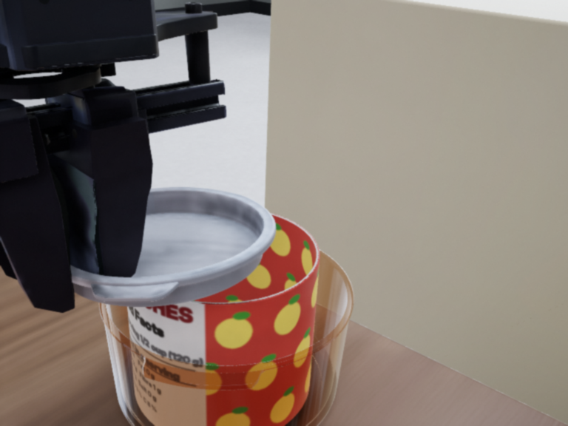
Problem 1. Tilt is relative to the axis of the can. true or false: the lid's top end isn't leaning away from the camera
false
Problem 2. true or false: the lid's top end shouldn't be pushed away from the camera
true
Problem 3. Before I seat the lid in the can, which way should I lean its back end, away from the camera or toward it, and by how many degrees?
Toward the camera, by 3.8 degrees.
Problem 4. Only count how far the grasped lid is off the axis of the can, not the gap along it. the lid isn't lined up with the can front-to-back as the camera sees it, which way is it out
forward, toward the camera
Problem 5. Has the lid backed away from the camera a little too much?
No
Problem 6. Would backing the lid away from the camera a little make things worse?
No
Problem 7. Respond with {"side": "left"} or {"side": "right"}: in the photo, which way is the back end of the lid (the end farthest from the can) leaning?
{"side": "left"}
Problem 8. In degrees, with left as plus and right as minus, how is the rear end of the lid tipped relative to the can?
+2.8°
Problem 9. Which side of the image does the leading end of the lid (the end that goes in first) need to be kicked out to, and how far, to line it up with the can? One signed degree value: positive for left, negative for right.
2.8°
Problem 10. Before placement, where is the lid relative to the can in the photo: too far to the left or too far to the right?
It's too far to the left.
